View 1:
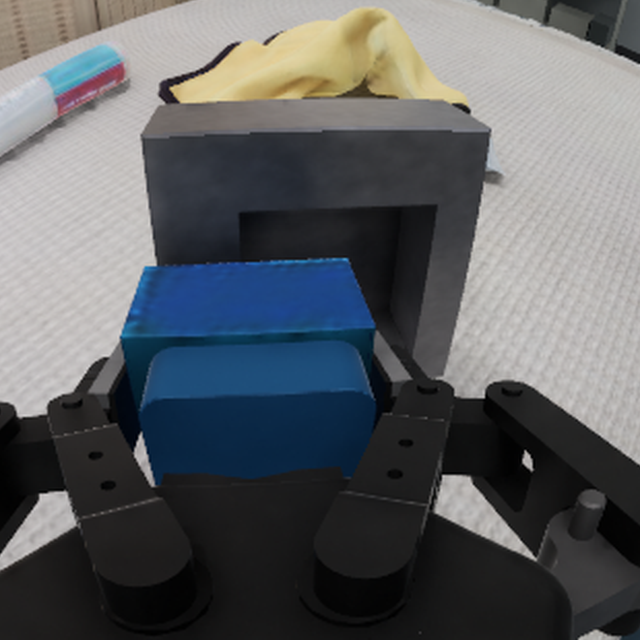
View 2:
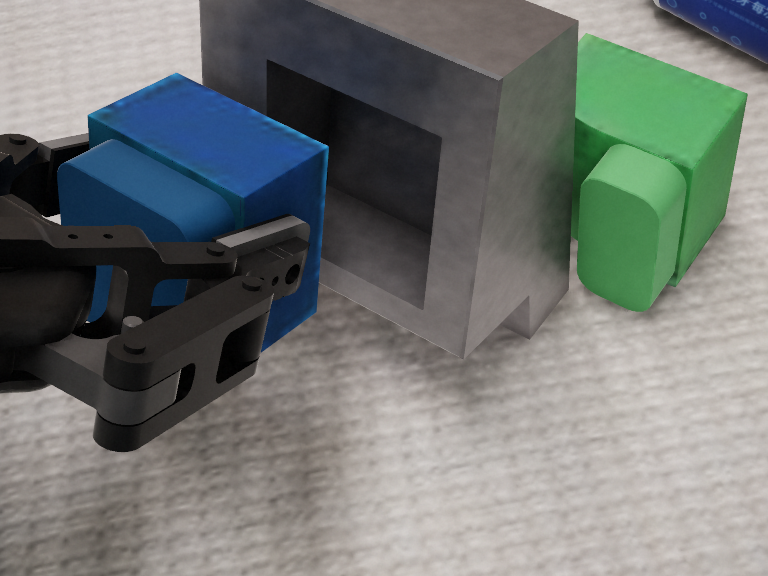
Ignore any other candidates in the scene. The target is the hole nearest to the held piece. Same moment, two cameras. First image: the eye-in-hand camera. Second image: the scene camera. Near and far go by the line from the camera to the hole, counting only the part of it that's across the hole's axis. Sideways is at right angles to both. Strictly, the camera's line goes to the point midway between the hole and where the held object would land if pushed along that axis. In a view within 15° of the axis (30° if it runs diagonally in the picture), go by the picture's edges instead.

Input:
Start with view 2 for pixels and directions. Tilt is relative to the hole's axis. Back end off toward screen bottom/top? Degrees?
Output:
Toward screen top, 3°
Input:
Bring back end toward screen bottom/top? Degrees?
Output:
Toward screen bottom, 3°
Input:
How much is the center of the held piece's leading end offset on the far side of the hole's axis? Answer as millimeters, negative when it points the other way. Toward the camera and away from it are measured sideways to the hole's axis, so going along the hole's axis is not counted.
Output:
28
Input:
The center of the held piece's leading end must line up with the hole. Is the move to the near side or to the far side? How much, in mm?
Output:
near side, 28 mm
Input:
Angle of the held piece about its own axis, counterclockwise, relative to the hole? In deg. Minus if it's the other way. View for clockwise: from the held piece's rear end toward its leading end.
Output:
0
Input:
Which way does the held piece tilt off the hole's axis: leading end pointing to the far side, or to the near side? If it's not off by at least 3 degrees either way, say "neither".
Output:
neither
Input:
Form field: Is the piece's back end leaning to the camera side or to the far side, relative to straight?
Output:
The back end leans 2° to the camera side.
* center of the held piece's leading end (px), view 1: (249, 346)
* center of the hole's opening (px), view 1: (336, 295)
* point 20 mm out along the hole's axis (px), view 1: (348, 331)
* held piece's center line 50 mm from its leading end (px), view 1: (253, 460)
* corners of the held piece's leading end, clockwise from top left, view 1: (144, 265), (347, 257), (336, 410), (169, 416)
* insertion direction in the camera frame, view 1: [-0.06, -0.47, 0.88]
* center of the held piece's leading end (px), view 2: (247, 193)
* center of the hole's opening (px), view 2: (346, 187)
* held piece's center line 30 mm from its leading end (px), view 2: (182, 233)
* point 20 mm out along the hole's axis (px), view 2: (306, 217)
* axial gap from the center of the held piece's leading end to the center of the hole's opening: 11 mm
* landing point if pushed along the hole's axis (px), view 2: (270, 178)
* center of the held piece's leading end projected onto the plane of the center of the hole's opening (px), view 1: (248, 326)
